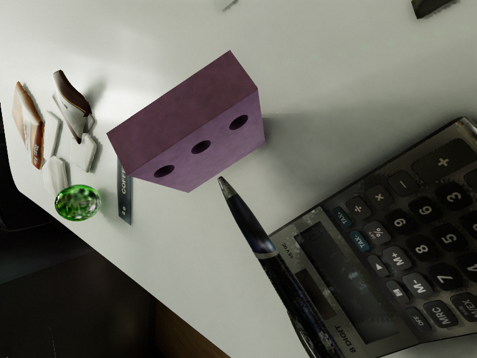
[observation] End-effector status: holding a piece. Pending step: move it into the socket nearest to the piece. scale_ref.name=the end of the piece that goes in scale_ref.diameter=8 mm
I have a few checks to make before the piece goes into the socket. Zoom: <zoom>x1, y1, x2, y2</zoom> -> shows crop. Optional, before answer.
<zoom>160, 110, 270, 220</zoom>
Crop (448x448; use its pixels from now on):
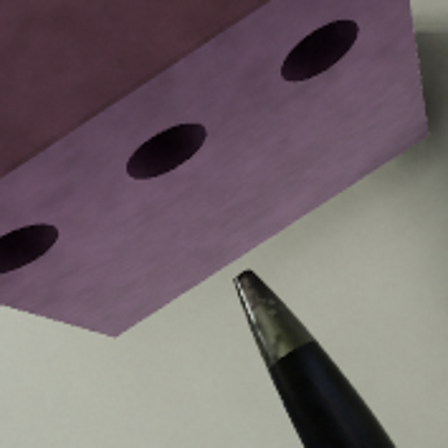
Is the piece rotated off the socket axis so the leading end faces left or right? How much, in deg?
Left, 1°
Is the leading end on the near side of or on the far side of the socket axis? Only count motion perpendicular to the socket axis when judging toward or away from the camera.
Far side
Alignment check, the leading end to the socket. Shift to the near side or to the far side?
Near side
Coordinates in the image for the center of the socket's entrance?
(167, 151)
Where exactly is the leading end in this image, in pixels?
(242, 275)
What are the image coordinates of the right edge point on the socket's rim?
(205, 129)
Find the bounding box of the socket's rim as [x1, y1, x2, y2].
[126, 123, 206, 179]
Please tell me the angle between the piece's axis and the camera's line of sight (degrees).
73°
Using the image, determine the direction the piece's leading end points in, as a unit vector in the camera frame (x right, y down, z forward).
[-0.52, -0.82, 0.25]
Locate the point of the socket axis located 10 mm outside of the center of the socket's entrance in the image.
(199, 206)
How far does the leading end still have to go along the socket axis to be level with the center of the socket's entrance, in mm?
21 mm
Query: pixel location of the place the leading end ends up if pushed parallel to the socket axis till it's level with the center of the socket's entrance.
(174, 162)
